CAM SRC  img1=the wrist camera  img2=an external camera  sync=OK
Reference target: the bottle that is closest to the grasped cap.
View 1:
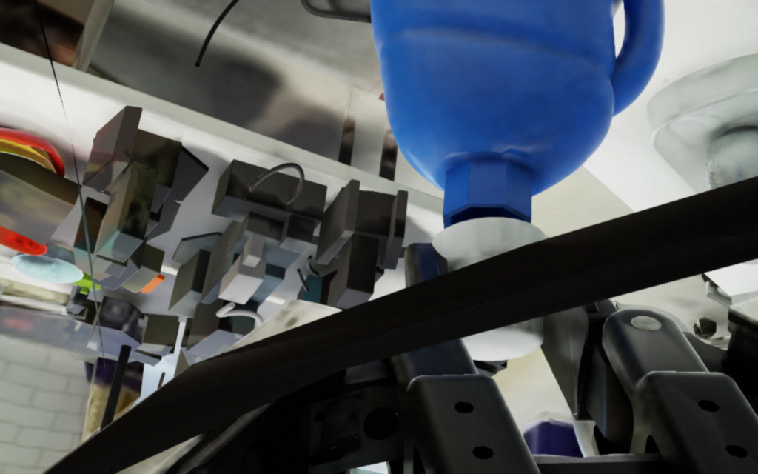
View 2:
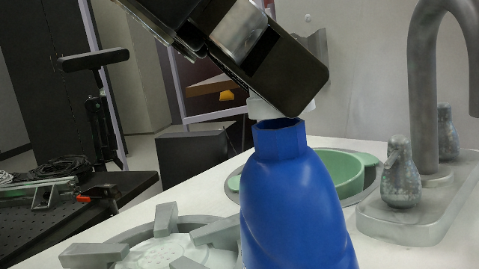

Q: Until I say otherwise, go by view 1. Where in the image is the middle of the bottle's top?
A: (486,225)

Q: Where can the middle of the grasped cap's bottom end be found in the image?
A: (488,243)

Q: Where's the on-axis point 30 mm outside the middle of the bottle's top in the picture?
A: (481,358)

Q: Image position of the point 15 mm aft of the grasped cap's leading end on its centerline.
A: (494,307)

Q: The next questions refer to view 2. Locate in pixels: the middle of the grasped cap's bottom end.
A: (282,113)

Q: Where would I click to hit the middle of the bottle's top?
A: (277,123)

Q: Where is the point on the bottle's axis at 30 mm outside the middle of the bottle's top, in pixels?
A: (266,42)

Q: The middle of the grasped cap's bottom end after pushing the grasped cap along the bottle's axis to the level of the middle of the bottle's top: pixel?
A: (283,121)

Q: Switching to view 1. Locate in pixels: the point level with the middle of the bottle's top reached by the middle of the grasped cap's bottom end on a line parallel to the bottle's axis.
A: (489,231)

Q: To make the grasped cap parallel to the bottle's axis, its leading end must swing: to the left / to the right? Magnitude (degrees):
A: 6 degrees right

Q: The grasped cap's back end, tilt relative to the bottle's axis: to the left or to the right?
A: Right

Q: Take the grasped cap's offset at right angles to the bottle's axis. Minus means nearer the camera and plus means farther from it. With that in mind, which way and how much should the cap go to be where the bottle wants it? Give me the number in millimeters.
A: -2.4 mm
